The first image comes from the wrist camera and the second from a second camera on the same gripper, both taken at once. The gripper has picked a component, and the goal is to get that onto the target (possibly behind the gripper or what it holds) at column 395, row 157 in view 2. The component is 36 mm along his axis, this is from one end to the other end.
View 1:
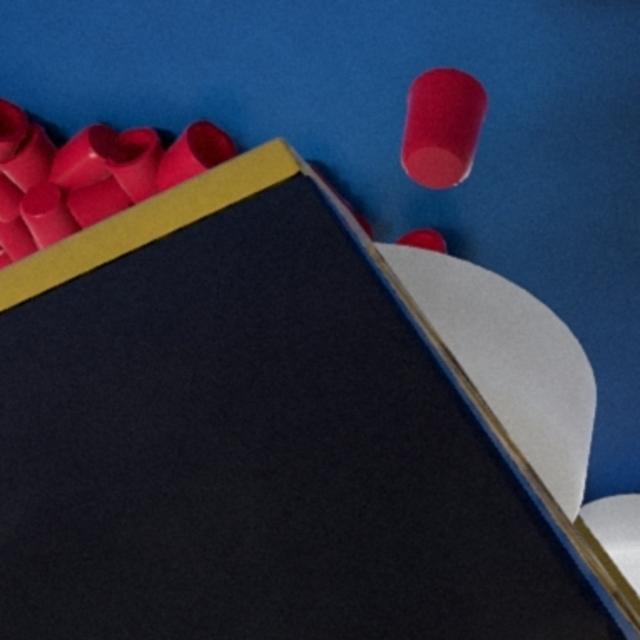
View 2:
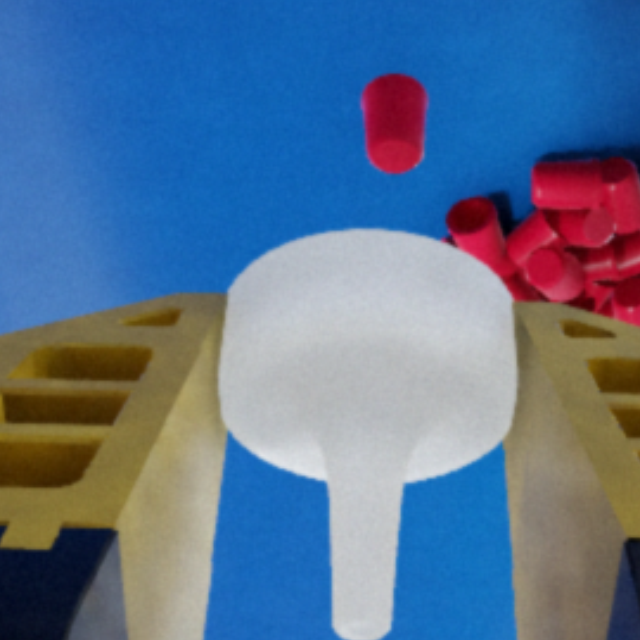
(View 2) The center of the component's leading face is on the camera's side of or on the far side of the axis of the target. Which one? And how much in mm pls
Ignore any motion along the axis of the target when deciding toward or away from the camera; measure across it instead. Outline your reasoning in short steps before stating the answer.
View 2: leading end at x=370, y=324, target at x=395, y=157
View 1: leading end at x=404, y=373, target at x=434, y=168
Let g be the gap along the axis, d the offset away from view 2's camera, and s the offset to the right in view 2
s ≈ -2.9 mm
In view 2 it looks 18.0 mm out along the axis: 0.7 g + 0.71 d + 0.01 s = 18.0
In view 1 it looks 0.9 mm across the axis (right is positive): -0.79 d + 0.62 s = 0.9
Solving: g = 29.2 mm, d = -3.4 mm
Answer: 3.4 mm to the camera's side
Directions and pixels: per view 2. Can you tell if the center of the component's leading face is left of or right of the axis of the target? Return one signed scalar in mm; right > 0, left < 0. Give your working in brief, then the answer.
Leading end at x=370, y=324, target at x=395, y=157
Gap along the axis ≈ 29.1 mm
Pushed straight on, it lands at x=371, y=136
Its miss has a component of 23.9 px left
Scale that way ≈ 8.22 px/mm
Offset = 23.9 / 8.22 = 2.9 mm
Answer: -2.9
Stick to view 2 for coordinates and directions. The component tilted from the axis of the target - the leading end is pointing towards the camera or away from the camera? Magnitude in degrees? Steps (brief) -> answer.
If it were straight, the component would be seen about 51° from end-on
It's seen about 53° from end-on
Its tail end leans 53 - 51 = 2° away from the camera, so its leading end points towards the camera
Answer: 2 deg towards
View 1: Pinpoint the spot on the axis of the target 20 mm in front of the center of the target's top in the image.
x=404, y=320
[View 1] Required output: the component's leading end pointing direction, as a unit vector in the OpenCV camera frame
[0.19, -0.74, 0.65]
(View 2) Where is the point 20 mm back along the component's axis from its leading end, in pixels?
x=365, y=484
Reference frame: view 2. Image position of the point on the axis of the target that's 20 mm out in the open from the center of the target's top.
x=396, y=280
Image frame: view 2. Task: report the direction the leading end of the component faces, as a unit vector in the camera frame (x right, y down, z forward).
[0.00, -0.78, 0.63]
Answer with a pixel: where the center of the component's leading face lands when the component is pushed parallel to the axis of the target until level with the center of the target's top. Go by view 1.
x=449, y=138
